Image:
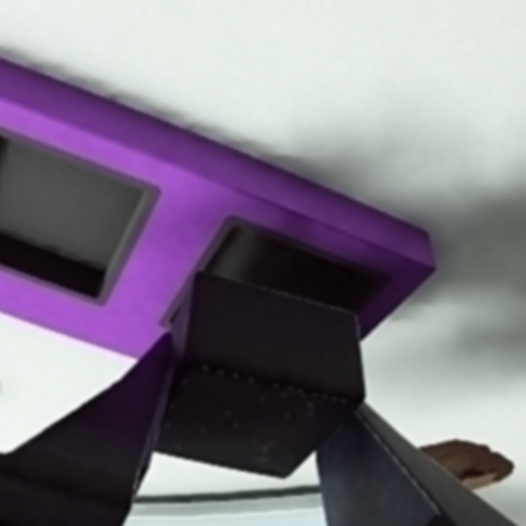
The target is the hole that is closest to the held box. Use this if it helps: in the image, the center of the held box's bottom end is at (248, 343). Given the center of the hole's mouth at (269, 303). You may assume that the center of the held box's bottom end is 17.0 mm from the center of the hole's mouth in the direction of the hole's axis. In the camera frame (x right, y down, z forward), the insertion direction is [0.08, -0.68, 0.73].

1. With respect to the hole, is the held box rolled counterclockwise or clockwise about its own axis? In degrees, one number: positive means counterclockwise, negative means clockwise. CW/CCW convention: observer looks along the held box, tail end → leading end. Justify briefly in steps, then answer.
Across its leading end, its midline runs from (171, 322) to (320, 360)
Matched to the hole, that would run from (174, 317) to (316, 365)
So it's rolled about 6° counterclockwise
=> 6

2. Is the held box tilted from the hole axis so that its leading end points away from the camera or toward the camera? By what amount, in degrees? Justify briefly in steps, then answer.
If it were straight, the held box would be seen about 55° from end-on
It's seen about 51° from end-on
Its tail end leans 55 - 51 = 4° toward the camera, so its leading end points away from the camera
=> away, 4°

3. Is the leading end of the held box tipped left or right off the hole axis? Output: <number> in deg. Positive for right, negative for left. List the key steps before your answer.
Leading end at (248, 343)
30 mm back along its center line: (244, 428)
If it were straight, that would be at (243, 432)
The difference has a component of 1.0 px right
At about 3.72 px/mm, that's 1.0 / 3.72 = 0.3 mm
Its tail end leans asin(0.3 / 30) = 1° that way, so its leading end points left
=> -1

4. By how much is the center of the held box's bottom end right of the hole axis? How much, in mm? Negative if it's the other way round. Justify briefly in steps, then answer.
Leading end at (248, 343), hole at (269, 303)
Gap along the axis ≈ 17.0 mm
Pushed straight in, it lands at (250, 299)
Its miss has a component of 19.2 px left
Scale that way ≈ 3.13 px/mm
Offset = 19.2 / 3.13 = 6.1 mm
=> -6.1
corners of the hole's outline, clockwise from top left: (233, 224), (381, 280), (296, 364), (167, 323)
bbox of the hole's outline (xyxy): [167, 224, 381, 364]
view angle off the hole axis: 51°
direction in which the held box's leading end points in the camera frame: [0.08, -0.64, 0.77]
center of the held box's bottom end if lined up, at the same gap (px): (268, 347)
